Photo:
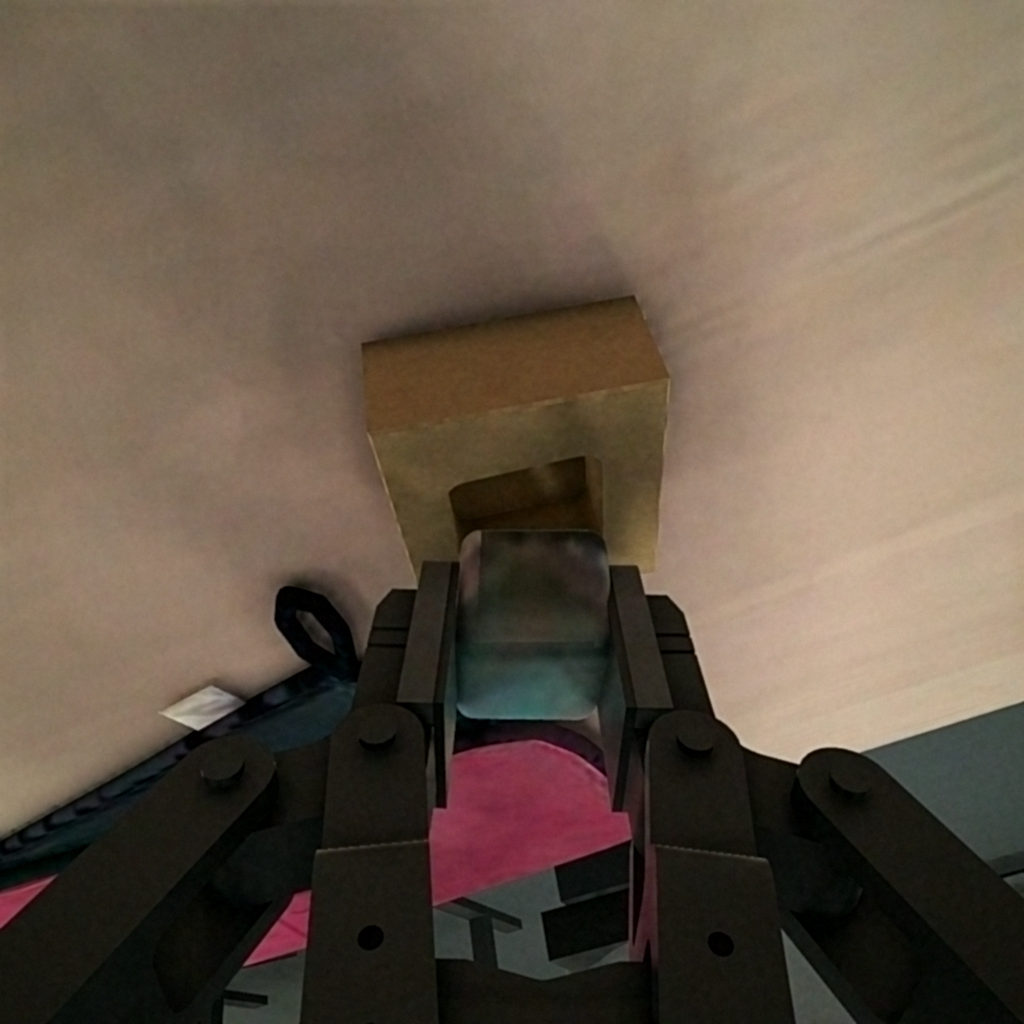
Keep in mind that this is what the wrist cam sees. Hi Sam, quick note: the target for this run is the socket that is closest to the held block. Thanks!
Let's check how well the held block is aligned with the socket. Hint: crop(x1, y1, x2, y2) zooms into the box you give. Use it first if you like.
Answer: crop(350, 330, 750, 730)
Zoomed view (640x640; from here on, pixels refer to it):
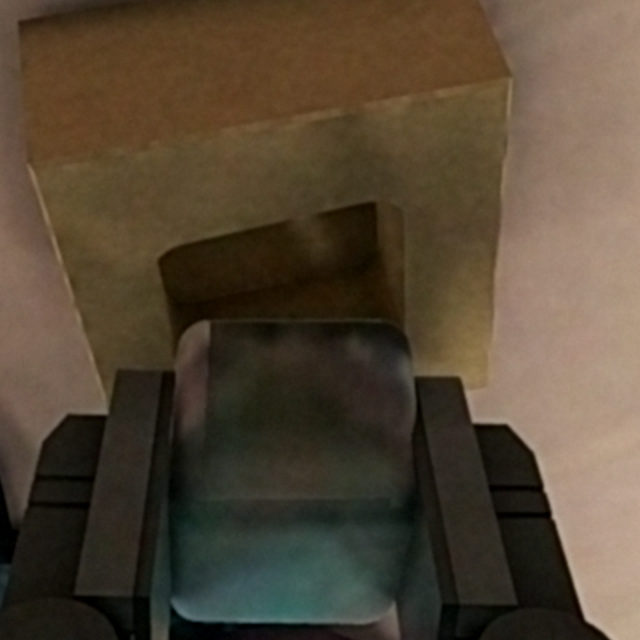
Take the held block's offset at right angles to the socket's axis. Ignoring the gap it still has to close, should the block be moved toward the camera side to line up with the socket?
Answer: Yes
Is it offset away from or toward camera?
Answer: Away
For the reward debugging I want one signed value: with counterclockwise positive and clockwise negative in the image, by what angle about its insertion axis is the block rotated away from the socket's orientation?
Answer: -8.0°
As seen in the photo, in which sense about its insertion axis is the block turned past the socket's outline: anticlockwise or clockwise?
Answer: clockwise
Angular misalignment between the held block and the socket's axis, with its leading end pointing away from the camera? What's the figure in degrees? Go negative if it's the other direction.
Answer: 2.0
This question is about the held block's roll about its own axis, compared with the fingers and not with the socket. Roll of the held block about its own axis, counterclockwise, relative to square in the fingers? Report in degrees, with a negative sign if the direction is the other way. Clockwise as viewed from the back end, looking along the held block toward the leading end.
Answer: -1.3
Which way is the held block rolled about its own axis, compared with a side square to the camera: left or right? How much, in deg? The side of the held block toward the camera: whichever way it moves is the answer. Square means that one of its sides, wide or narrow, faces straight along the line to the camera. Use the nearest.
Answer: right, 3.7°
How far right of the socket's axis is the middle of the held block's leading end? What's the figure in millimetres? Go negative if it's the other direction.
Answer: -1.5
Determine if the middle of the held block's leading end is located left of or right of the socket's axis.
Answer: left
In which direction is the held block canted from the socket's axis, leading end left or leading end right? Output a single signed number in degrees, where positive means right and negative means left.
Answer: 9.7
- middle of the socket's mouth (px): [285, 306]
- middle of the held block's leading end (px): [287, 378]
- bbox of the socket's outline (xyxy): [143, 195, 405, 401]
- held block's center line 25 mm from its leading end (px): [288, 571]
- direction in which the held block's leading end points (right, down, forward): [0.01, -0.76, 0.65]
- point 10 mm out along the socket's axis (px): [300, 375]
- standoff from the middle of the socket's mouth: 4.6 mm
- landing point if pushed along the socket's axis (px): [281, 347]
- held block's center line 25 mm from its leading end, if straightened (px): [329, 569]
